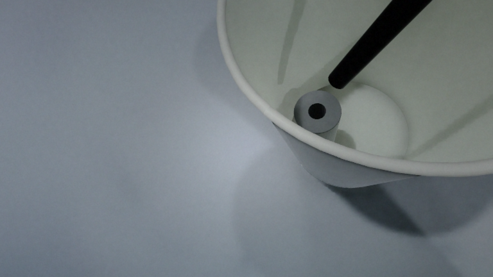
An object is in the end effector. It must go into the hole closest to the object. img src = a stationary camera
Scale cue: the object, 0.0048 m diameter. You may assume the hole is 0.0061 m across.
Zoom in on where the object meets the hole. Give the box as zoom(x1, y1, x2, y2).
zoom(190, 0, 420, 230)
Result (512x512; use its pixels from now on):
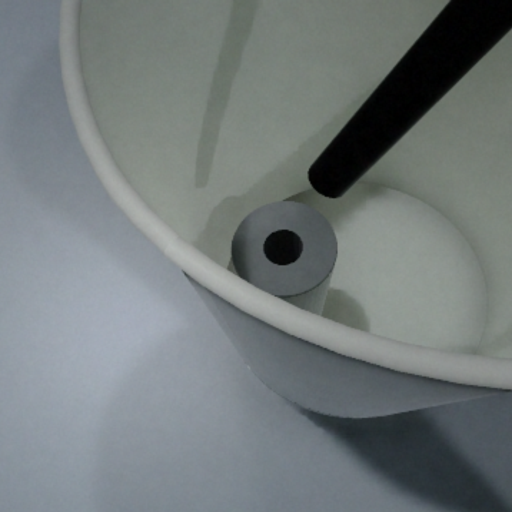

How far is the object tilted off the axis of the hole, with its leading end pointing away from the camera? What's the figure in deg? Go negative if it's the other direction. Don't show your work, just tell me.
-11

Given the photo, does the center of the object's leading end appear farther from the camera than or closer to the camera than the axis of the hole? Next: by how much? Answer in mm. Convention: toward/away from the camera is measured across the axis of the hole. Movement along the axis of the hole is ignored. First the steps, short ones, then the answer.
Leading end at [328, 179], hole at [282, 247]
Gap along the axis ≈ 28.9 mm
Pushed straight in, it lands at [313, 268]
Its miss has a component of 19.8 px closer to the camera
Scale that way ≈ 5.93 px/mm
Offset = 19.8 / 5.93 = 3.3 mm
Final answer: 3.3 mm closer

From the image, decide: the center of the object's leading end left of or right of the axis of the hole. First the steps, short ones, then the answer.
Leading end at [328, 179], hole at [282, 247]
Gap along the axis ≈ 28.9 mm
Pushed straight in, it lands at [313, 268]
Its miss has a component of 31.9 px right
Scale that way ≈ 6.59 px/mm
Offset = 31.9 / 6.59 = 4.8 mm
Final answer: Right

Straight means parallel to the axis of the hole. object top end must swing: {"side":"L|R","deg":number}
{"side":"L","deg":25}

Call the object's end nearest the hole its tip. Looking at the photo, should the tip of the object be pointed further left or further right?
It should be pointed further right.

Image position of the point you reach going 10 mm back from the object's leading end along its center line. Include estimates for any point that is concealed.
[385, 116]

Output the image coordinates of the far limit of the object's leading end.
[327, 161]

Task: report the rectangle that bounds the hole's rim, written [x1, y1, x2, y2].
[263, 229, 302, 265]

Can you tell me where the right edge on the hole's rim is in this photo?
[303, 248]

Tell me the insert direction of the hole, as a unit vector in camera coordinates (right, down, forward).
[0.25, 0.27, 0.93]

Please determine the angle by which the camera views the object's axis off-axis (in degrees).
47

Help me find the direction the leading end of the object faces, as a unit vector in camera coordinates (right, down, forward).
[-0.21, 0.38, 0.90]
